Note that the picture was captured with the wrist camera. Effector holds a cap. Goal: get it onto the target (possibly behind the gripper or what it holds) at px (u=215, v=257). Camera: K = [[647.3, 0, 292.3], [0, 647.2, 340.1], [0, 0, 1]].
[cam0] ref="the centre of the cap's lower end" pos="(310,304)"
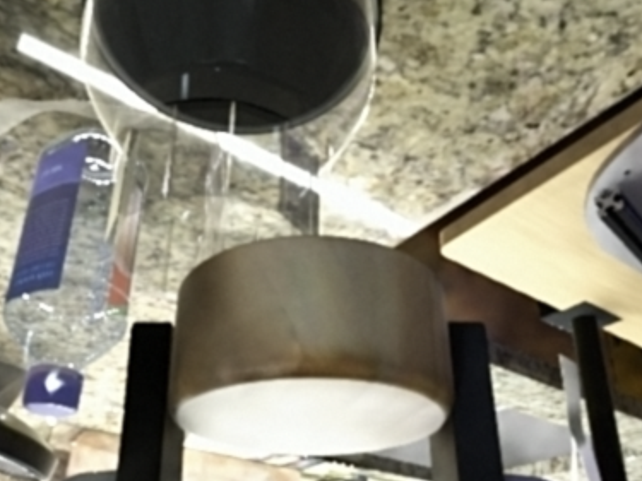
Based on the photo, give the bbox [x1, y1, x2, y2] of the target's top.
[105, 190, 321, 307]
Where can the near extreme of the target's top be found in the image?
(210,189)
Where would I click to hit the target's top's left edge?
(107,251)
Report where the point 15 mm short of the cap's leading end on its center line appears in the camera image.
(310,379)
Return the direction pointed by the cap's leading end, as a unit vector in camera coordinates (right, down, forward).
[0.01, -0.92, 0.40]
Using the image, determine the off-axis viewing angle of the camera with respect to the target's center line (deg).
58
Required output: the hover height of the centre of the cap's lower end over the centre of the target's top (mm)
12.2
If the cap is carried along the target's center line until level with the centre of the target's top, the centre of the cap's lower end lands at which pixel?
(310,249)
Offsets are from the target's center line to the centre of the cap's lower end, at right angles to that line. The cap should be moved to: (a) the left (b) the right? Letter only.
a
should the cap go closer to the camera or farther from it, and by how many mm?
farther from the camera, 4.5 mm
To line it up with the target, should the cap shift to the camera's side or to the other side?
the other side
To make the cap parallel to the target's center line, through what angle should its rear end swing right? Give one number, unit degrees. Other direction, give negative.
-1
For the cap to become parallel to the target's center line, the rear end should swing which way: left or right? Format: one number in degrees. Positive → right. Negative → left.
-1
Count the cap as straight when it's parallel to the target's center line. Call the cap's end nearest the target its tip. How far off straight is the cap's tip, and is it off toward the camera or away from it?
2°, toward the camera
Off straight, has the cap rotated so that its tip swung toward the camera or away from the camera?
Toward the camera
